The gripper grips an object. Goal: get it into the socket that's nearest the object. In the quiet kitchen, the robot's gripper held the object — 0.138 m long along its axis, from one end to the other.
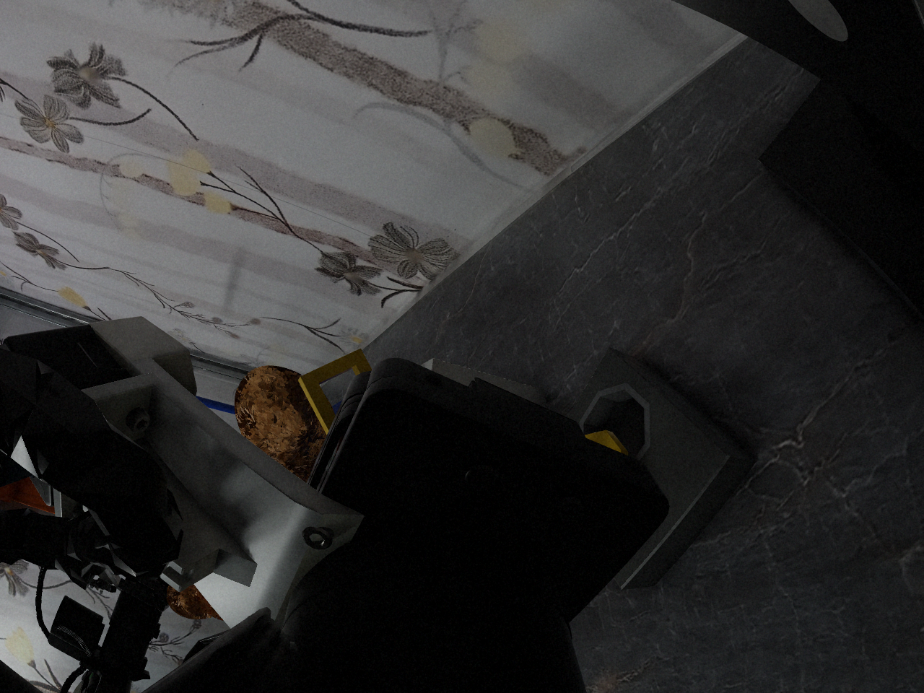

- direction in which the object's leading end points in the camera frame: [0.86, 0.35, 0.36]
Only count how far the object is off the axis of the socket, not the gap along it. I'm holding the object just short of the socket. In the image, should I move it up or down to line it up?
up
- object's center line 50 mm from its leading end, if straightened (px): (511, 460)
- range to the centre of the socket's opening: 23.1 cm
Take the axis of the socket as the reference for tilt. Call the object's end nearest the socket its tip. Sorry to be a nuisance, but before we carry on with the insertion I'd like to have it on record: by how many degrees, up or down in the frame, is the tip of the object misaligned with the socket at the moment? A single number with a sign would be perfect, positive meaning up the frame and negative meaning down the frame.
-5°
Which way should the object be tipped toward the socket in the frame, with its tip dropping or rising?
rising
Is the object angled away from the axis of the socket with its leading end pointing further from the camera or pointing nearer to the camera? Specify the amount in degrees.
nearer, 4°
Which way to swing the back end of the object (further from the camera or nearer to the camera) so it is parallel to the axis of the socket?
nearer
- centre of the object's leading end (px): (597, 474)
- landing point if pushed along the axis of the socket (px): (606, 475)
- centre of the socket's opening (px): (612, 432)
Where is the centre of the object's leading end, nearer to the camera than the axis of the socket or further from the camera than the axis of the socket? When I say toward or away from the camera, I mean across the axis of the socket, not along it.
nearer
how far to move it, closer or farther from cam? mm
farther, 1.6 mm
